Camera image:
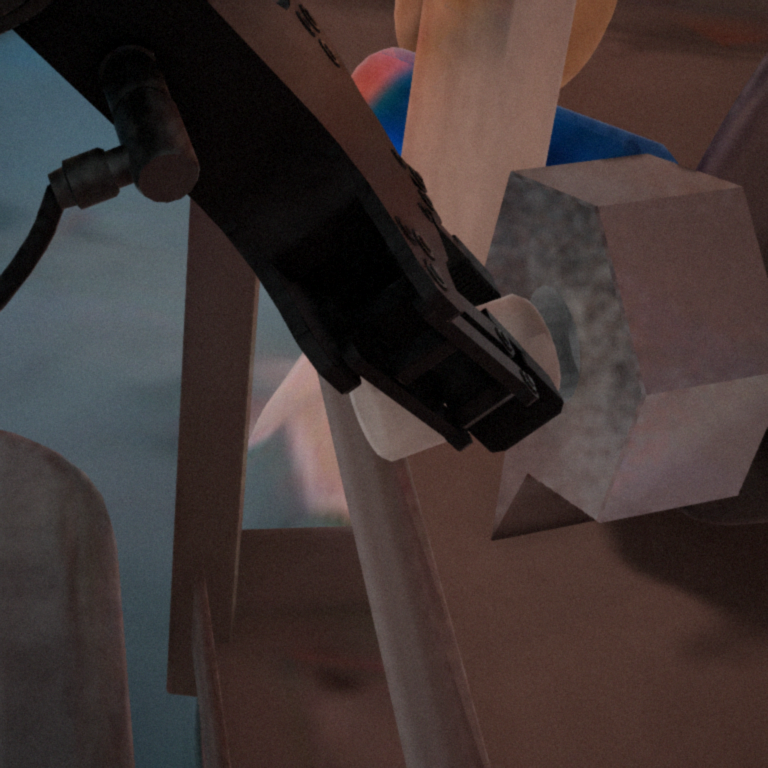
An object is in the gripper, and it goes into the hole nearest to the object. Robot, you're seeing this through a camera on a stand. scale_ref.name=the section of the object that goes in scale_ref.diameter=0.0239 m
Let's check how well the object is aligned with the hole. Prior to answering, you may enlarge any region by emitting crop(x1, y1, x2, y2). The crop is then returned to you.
crop(350, 160, 660, 470)
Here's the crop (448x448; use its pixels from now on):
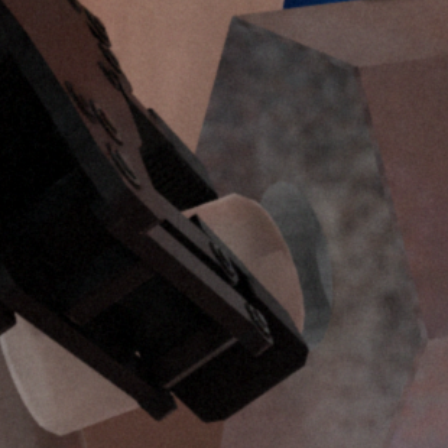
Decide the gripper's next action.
Swing the object's tail end 10° toward the top of the picture and 5° toward the viewer, pivoting on its leading end. Move the object 1 mm away from the viewer. Then slide it straight in.
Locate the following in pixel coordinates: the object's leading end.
(268, 270)
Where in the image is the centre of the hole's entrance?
(292, 266)
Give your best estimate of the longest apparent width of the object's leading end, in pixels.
166 px
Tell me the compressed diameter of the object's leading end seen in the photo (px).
57 px
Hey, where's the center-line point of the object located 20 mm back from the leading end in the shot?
(143, 314)
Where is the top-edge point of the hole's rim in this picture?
(278, 181)
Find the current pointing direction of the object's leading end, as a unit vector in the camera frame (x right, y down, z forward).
[0.91, -0.32, 0.27]
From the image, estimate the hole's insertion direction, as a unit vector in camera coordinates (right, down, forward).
[0.92, -0.15, 0.36]
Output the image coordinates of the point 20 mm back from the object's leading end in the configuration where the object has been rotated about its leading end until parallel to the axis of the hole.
(141, 290)
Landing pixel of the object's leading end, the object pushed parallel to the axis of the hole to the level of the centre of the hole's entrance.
(293, 266)
